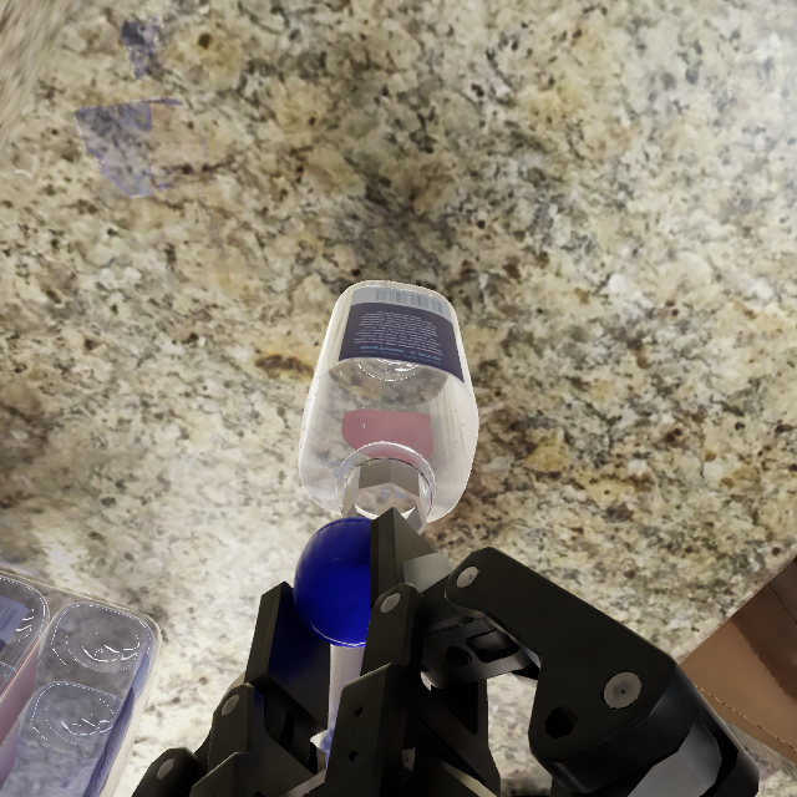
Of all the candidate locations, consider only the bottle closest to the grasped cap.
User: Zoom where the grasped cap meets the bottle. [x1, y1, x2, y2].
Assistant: [250, 430, 500, 680]
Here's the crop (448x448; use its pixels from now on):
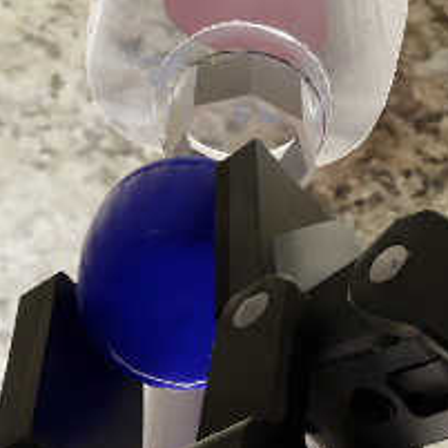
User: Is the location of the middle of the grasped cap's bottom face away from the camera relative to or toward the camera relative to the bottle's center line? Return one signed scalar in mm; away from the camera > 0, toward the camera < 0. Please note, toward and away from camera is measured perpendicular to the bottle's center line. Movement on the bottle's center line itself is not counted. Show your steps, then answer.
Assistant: Leading end at (191, 243), bottle at (240, 161)
Gap along the axis ≈ 25.1 mm
Pushed straight on, it lands at (199, 158)
Its miss has a component of 0.7 px toward the camera
Scale that way ≈ 5.0 px/mm
Offset = 0.7 / 5.0 = 0.1 mm
Answer: -0.1
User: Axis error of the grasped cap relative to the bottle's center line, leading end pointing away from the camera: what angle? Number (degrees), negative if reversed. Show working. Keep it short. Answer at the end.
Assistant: If it were straight, the grasped cap would be seen about 35° from end-on
It's seen about 29° from end-on
Its back end leans 35 - 29 = 6° toward the camera, so its leading end points away from the camera
Answer: 6
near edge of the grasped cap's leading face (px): (197, 151)
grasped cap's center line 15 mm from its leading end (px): (181, 292)
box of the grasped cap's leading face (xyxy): [93, 151, 291, 331]
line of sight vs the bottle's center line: 31°
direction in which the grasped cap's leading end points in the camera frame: [0.05, -0.27, 0.96]
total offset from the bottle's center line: 7.1 mm
